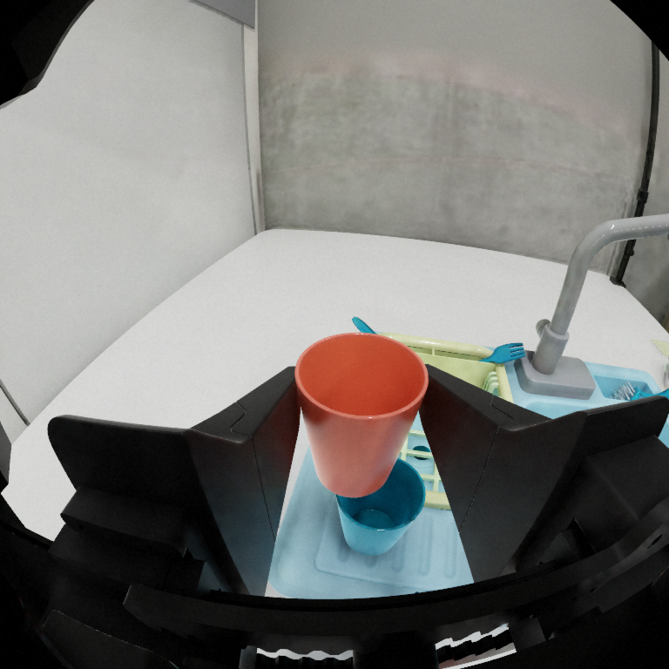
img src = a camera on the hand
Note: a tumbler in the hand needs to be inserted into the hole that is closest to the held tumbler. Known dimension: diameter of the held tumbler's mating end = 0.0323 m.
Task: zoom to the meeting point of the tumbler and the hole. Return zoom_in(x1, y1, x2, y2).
zoom_in(250, 300, 510, 560)
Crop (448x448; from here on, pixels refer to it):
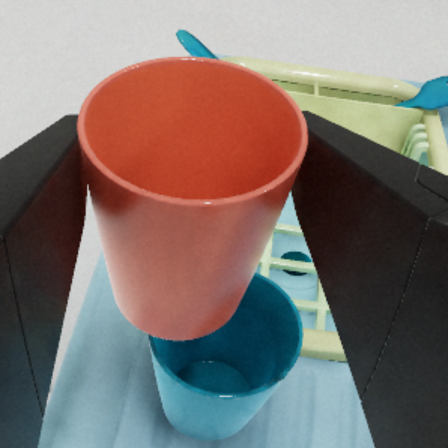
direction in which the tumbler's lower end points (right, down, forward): [-0.02, 0.84, 0.55]
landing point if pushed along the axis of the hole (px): [174, 318]
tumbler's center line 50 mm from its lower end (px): [192, 131]
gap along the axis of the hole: 15.9 mm
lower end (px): [177, 287]
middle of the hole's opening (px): [226, 327]
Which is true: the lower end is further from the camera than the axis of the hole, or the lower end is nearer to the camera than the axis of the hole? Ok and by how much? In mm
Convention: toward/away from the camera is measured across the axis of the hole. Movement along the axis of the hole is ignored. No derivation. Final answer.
further, 0.7 mm
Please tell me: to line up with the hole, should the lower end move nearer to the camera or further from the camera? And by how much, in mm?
nearer, 0.7 mm
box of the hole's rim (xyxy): [153, 269, 299, 392]
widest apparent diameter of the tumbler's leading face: 128 px
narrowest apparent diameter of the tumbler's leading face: 103 px
